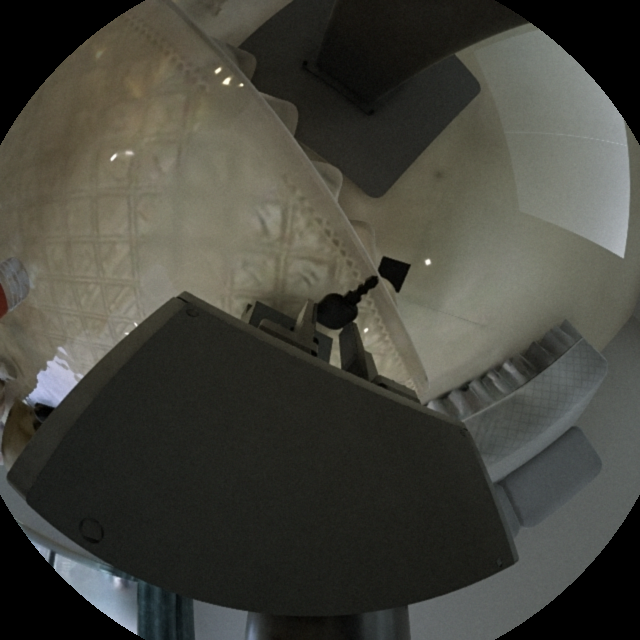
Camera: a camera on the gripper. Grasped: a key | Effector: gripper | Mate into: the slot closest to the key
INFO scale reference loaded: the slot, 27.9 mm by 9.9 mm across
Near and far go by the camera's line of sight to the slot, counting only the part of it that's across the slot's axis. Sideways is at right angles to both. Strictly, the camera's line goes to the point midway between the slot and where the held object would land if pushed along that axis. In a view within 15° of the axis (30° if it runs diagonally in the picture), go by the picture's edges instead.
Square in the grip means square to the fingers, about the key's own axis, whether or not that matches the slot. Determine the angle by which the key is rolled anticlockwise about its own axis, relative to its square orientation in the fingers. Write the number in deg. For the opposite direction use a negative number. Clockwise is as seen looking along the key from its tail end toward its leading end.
-0.7
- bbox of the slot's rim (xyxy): [289, 326, 318, 347]
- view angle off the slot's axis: 37.5°
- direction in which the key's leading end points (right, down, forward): [-0.45, 0.37, 0.81]
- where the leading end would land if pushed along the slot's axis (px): (309, 330)
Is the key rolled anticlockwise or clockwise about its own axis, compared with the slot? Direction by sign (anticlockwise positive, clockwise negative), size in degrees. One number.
-7.0
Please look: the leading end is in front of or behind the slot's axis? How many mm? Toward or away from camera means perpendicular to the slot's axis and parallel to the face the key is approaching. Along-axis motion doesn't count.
behind, 7.7 mm
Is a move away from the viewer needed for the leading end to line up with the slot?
no
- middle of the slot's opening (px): (304, 337)
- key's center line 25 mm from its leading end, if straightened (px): (343, 308)
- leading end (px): (322, 321)
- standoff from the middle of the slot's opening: 19.8 mm
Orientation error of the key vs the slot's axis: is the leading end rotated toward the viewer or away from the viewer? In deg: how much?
away, 7.1°
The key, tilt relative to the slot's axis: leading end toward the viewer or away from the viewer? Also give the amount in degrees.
away, 7.1°
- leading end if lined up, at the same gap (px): (318, 328)
